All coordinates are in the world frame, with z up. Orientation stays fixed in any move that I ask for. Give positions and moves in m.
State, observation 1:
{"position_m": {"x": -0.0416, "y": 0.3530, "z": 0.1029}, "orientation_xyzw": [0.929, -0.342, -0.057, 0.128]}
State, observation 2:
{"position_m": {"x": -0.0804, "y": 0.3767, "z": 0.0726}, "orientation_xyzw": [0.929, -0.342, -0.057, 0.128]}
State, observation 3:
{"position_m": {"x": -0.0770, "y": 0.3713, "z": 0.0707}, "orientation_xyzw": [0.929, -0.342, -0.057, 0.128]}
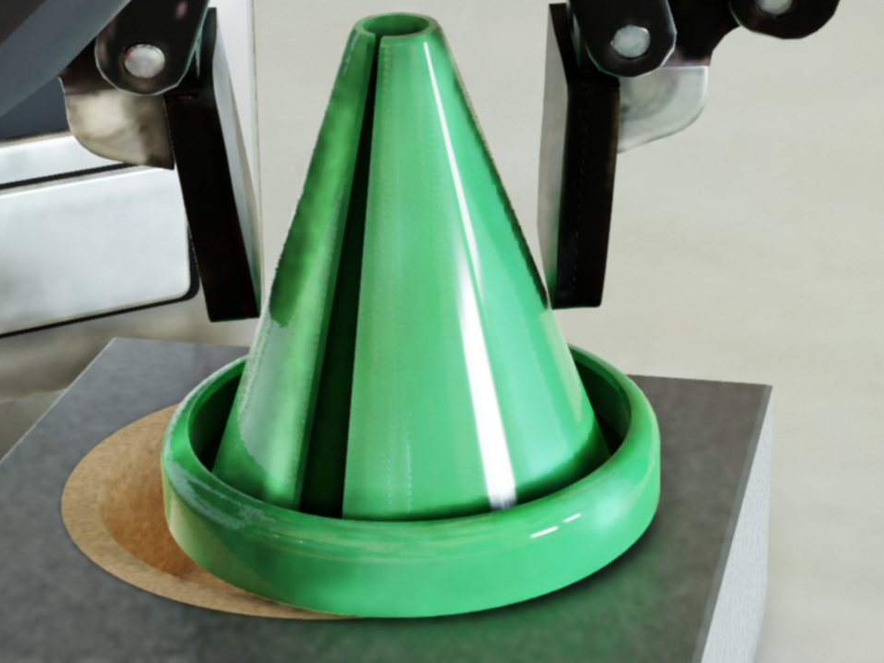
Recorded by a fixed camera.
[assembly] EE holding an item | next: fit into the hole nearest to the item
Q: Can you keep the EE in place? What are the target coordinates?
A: {"x": -0.0770, "y": 0.3713, "z": 0.0707}
